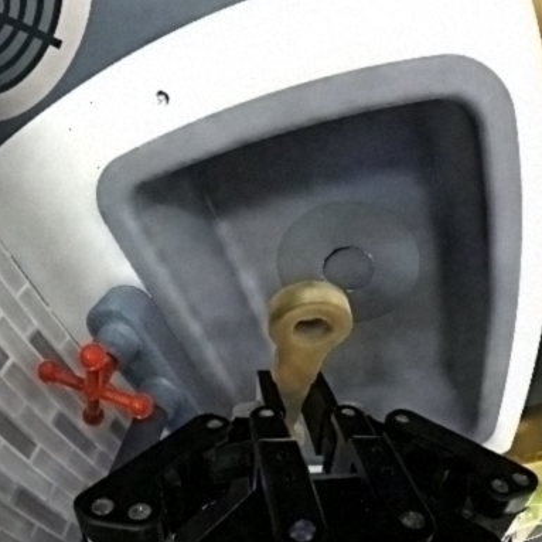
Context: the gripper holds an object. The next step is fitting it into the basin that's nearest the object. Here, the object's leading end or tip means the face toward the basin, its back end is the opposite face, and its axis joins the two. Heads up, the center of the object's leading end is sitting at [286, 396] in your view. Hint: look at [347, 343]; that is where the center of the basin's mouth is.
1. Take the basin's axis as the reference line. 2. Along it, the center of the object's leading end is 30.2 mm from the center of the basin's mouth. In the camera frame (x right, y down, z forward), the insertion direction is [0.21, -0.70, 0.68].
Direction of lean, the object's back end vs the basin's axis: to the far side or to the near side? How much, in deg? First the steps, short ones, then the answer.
If it were straight, the object would be seen about 52° from end-on
It's seen about 62° from end-on
Its back end leans 62 - 52 = 10° to the far side, so its leading end points to the near side
Answer: 10 degrees to the far side
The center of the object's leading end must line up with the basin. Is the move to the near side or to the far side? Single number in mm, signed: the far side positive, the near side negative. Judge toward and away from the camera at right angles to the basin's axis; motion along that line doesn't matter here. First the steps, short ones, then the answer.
Leading end at [286, 396], basin at [347, 343]
Gap along the axis ≈ 30.2 mm
Pushed straight in, it lands at [292, 353]
Its miss has a component of 13.4 px to the far side
Scale that way ≈ 1.34 px/mm
Offset = 13.4 / 1.34 = 10.0 mm
Answer: -10.0
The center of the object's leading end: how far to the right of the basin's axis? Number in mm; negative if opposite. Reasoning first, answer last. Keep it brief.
Leading end at [286, 396], basin at [347, 343]
Gap along the axis ≈ 30.2 mm
Pushed straight in, it lands at [292, 353]
Its miss has a component of 54.8 px left
Scale that way ≈ 1.85 px/mm
Offset = 54.8 / 1.85 = 29.6 mm
Answer: -29.6
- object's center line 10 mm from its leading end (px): [288, 414]
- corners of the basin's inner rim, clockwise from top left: [114, 192], [478, 88], [475, 440], [272, 459]
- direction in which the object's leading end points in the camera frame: [-0.01, -0.82, 0.57]
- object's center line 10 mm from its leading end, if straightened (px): [284, 412]
